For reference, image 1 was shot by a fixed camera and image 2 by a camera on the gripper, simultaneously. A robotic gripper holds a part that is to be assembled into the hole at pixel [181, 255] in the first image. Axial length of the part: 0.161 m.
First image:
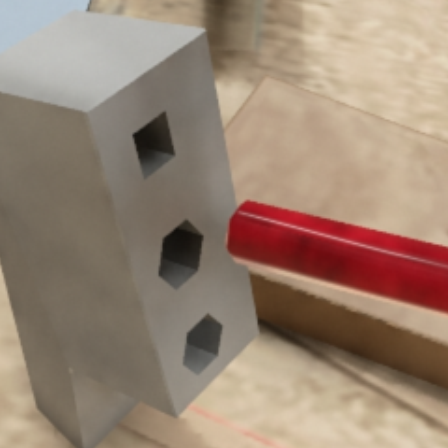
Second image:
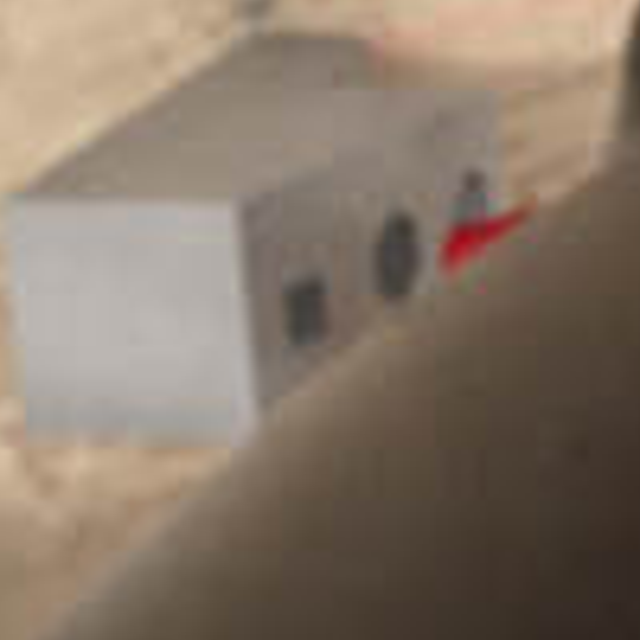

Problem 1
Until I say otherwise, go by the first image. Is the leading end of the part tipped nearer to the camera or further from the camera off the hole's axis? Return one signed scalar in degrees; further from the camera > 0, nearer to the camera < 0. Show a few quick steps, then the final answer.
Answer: If it were straight, the part would be seen about 55° from end-on
It's seen about 69° from end-on
Its tail end leans 69 - 55 = 14° further from the camera, so its leading end points nearer to the camera
Answer: -14

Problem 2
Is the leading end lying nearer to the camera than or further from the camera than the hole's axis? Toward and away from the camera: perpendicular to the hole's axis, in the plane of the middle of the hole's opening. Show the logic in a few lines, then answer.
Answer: The first image: leading end at (235, 230), hole at (181, 255)
The second image: leading end at (455, 268), hole at (397, 257)
Let g be the gap along the axis, d the offset away from the first image's camera, and s the offset downward in the first image
s ≈ -6.3 mm
In the first image it looks 6.8 mm out along the axis: 0.79 g + 0.61 d + 0.02 s = 6.8
In the second image it looks 1.2 mm across the axis (down is positive): -0.9 d + 0.44 s = 1.2
Solving: g = 12.2 mm, d = -4.4 mm
Answer: Nearer

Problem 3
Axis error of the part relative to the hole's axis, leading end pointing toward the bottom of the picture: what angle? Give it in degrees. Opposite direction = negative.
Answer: 3

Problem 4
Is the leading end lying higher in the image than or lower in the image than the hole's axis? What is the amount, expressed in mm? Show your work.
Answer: Leading end at (235, 230), hole at (181, 255)
Gap along the axis ≈ 12.0 mm
Pushed straight in, it lands at (176, 212)
Its miss has a component of 39.1 px toward the top of the picture
Scale that way ≈ 6.17 px/mm
Offset = 39.1 / 6.17 = 6.3 mm
Answer: 6.3 mm higher
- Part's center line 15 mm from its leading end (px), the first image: (327, 253)
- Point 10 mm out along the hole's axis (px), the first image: (228, 270)
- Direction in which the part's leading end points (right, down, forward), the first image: [-0.90, -0.29, 0.33]
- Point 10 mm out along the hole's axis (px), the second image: (470, 258)
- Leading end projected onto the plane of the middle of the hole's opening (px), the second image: (364, 267)
